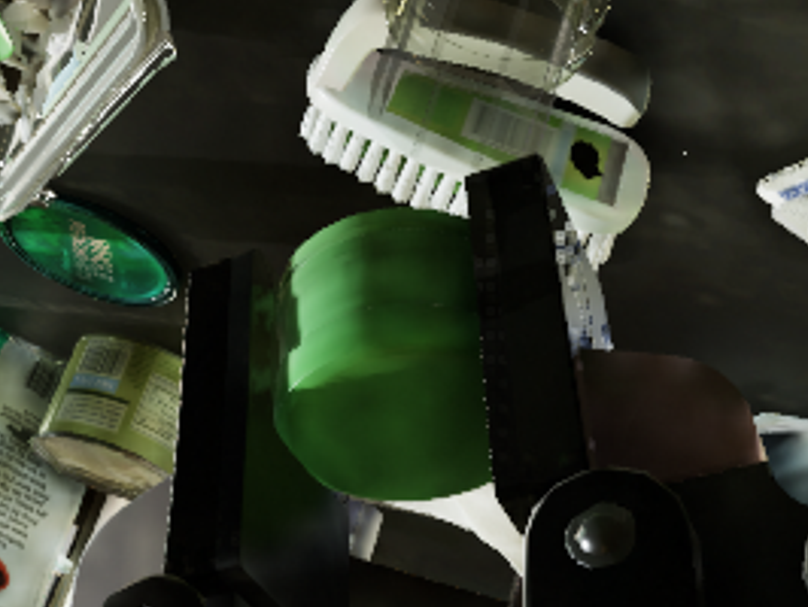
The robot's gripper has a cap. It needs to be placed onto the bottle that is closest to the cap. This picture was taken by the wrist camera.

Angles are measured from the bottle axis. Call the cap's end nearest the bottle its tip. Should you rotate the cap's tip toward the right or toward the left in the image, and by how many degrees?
Toward the right, 15°
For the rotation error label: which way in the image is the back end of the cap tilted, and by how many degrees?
Right, 15°
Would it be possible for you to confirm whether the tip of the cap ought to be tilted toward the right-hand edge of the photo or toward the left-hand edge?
It ought to be tilted toward the right-hand edge.
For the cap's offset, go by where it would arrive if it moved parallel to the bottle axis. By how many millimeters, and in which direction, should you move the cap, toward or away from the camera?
2 mm toward the camera
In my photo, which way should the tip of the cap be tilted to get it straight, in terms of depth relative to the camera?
Toward the camera
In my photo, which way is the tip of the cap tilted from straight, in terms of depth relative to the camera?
Away from the camera
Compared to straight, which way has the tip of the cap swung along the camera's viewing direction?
Away from the camera
